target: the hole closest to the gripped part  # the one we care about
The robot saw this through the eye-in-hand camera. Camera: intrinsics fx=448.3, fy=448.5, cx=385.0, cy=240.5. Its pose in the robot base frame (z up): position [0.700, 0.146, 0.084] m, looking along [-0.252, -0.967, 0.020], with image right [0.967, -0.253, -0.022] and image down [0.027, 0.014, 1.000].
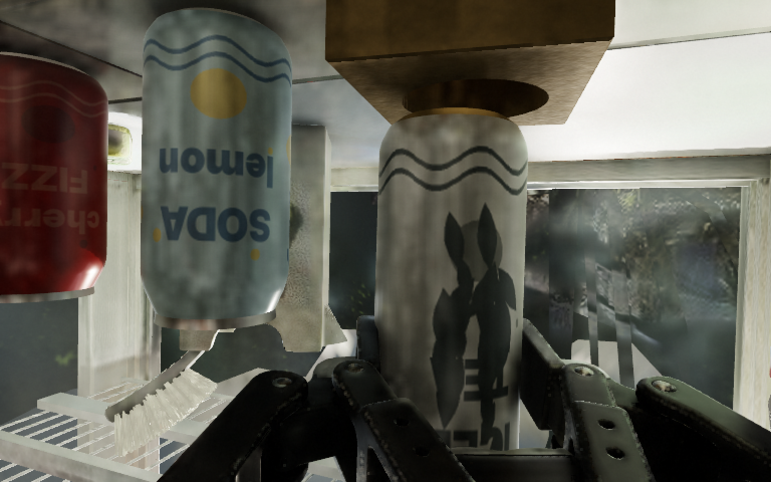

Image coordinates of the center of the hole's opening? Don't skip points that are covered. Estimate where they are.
[473, 103]
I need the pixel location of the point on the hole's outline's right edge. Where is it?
[547, 101]
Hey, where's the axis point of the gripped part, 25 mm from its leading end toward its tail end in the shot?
[450, 194]
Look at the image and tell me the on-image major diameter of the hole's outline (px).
147 px
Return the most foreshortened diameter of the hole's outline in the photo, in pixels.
42 px
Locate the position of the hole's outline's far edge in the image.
[471, 120]
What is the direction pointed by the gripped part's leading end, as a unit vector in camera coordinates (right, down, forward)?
[0.03, -1.00, -0.01]
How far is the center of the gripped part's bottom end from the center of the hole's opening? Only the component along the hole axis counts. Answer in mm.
9 mm
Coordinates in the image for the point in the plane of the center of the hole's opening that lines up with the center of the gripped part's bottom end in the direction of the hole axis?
[453, 98]
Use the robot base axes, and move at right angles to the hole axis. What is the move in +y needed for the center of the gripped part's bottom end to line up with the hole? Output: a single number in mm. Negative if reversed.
-7
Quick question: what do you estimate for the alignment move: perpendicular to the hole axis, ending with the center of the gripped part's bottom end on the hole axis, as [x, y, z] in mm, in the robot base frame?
[6.3, -7.4, 0.0]
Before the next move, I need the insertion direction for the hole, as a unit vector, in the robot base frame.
[0.00, 0.00, -1.00]
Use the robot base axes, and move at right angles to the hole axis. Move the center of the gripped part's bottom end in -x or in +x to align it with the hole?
+x
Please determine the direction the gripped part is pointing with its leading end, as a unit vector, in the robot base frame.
[0.00, -0.01, -1.00]
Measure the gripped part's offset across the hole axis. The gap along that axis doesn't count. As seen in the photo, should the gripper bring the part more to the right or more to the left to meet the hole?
It should bring it more to the right.
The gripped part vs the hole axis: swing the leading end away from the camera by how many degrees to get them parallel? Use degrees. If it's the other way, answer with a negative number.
-0.7
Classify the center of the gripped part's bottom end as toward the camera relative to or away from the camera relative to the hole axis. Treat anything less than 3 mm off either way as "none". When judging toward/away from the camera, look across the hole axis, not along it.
Toward
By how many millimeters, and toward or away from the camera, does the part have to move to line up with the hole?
7 mm away from the camera.
